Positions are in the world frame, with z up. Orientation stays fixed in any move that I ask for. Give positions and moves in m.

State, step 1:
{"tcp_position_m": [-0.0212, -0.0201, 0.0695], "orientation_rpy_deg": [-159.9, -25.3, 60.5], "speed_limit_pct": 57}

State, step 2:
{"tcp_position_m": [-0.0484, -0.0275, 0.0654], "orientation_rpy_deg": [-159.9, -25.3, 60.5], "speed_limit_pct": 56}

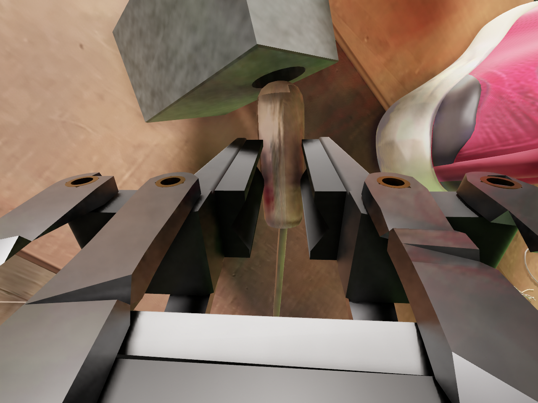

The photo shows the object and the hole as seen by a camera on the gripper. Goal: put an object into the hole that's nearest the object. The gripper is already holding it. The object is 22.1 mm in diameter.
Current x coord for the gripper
-0.0484
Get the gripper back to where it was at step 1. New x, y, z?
[-0.0212, -0.0201, 0.0695]
